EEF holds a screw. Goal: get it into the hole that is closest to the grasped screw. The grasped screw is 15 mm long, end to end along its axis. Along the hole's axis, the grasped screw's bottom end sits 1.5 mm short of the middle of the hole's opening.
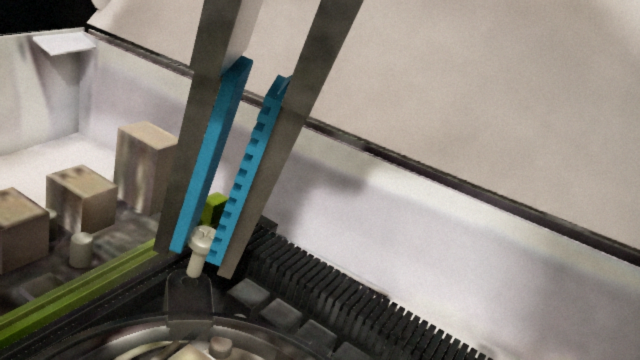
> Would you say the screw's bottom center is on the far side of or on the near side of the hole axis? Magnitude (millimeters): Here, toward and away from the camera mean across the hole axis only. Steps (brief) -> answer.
Bottom at (193, 273), hole at (189, 281)
Gap along the axis ≈ 1.5 mm
Pushed straight in, it lands at (192, 277)
Its miss has a component of 4.3 px to the far side
Scale that way ≈ 2.41 px/mm
Offset = 4.3 / 2.41 = 1.8 mm
So: far side, 1.8 mm
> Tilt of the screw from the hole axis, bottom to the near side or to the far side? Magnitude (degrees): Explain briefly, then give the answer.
If it were straight, the screw would be seen about 50° from end-on
It's seen about 42° from end-on
Its tail end leans 50 - 42 = 8° to the near side, so its bottom points to the far side
So: far side, 8 degrees
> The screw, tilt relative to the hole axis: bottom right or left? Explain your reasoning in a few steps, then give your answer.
Bottom at (193, 273)
10 mm back along its center line: (201, 248)
If it were straight, that would be at (198, 244)
The difference has a component of 3.7 px right
At about 3.84 px/mm, that's 3.7 / 3.84 = 1.0 mm
Its tail end leans asin(1.0 / 10) = 6° that way, so its bottom points left
So: left
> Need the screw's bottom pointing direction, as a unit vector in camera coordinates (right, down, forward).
[-0.35, 0.76, 0.55]
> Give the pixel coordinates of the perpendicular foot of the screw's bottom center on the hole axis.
(190, 277)
